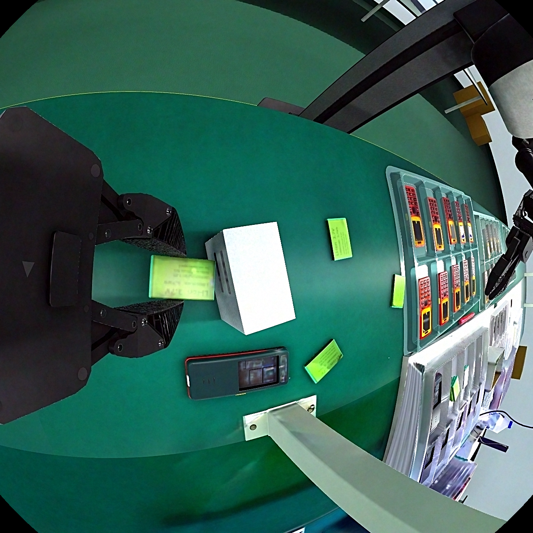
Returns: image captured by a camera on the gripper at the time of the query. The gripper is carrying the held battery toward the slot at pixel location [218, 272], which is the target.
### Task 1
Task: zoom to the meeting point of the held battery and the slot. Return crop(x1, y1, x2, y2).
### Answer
crop(120, 200, 260, 340)
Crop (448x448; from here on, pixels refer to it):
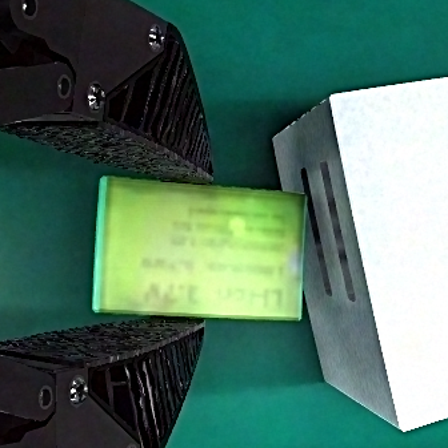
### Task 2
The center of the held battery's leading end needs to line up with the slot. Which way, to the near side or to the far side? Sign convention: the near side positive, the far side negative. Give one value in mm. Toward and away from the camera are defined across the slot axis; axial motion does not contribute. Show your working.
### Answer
Leading end at (302, 257), slot at (315, 232)
Gap along the axis ≈ 6.8 mm
Pushed straight in, it lands at (326, 252)
Its miss has a component of 5.7 px to the near side
Scale that way ≈ 0.84 px/mm
Offset = 5.7 / 0.84 = 6.8 mm
Answer: -6.8
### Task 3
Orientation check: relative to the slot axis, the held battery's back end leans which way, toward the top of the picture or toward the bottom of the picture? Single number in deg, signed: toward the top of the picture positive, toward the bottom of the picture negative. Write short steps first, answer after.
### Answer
Leading end at (302, 257)
50 mm back along its center line: (118, 245)
If it were straight, that would be at (122, 298)
The difference has a component of 52.0 px toward the top of the picture
At about 3.9 px/mm, that's 52.0 / 3.9 = 13.3 mm
Its back end leans asin(13.3 / 50) = 15° that way, so its leading end points toward the bottom of the picture
Answer: 15
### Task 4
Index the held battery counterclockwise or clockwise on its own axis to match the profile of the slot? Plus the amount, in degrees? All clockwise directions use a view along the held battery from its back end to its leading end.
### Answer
1 degree clockwise
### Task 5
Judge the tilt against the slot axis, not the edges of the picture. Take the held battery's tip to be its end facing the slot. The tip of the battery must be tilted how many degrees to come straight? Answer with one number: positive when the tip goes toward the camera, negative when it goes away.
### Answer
+5°
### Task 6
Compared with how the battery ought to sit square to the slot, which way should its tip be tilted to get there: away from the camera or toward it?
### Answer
Toward it
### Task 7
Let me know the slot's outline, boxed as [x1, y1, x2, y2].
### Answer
[299, 167, 332, 296]
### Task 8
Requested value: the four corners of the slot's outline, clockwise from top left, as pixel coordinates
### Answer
(299, 169), (305, 167), (332, 296), (326, 294)
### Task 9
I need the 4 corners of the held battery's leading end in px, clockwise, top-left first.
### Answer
(303, 194), (309, 192), (302, 322), (296, 320)
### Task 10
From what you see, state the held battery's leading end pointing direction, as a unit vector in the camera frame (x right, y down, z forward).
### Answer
[0.88, 0.08, 0.48]
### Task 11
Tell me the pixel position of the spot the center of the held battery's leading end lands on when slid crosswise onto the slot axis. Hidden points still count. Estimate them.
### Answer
(292, 237)
